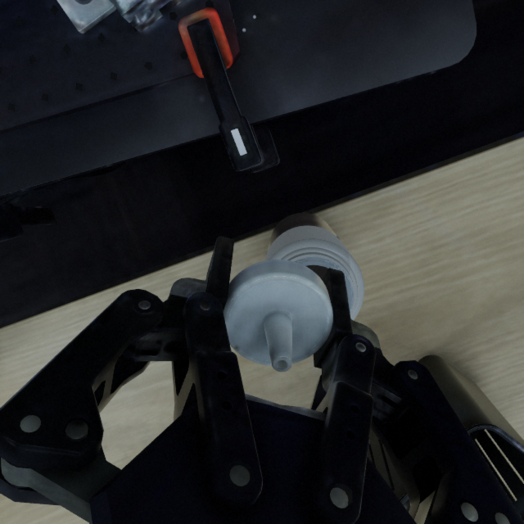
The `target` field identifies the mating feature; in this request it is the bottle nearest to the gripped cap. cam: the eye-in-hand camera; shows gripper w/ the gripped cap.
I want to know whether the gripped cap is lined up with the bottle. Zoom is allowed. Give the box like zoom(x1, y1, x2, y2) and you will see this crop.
zoom(110, 200, 390, 480)
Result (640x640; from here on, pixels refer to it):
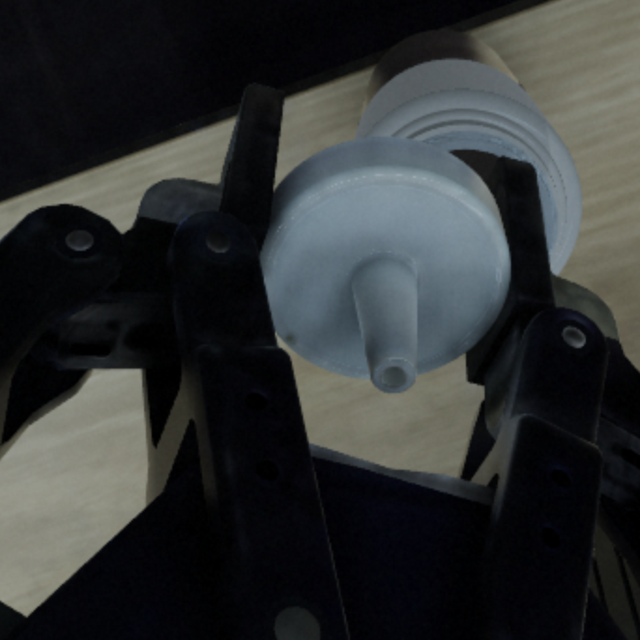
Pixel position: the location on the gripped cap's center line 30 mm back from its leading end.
[392, 360]
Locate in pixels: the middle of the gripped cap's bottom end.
[380, 244]
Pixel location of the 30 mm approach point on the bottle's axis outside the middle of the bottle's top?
[474, 276]
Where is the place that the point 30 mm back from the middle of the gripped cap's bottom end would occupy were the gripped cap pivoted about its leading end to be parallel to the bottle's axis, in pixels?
[375, 306]
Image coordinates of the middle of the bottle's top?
[464, 227]
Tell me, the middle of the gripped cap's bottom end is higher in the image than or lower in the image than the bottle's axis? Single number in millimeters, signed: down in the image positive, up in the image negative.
-5.0
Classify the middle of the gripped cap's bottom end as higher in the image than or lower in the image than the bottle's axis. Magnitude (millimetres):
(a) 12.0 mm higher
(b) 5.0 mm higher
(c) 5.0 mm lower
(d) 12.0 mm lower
b
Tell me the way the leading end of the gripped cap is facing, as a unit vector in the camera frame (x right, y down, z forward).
[-0.03, -0.45, 0.89]
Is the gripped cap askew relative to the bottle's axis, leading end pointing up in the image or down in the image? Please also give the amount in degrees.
up, 16°
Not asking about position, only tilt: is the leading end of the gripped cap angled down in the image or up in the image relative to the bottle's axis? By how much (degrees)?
up, 16°
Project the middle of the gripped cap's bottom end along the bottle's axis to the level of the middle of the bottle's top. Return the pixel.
[384, 200]
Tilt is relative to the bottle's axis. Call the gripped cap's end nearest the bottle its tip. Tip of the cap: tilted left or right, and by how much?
Left by 5°
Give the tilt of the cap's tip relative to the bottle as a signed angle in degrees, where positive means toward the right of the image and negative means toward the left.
-5°
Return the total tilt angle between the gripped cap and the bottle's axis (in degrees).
16°
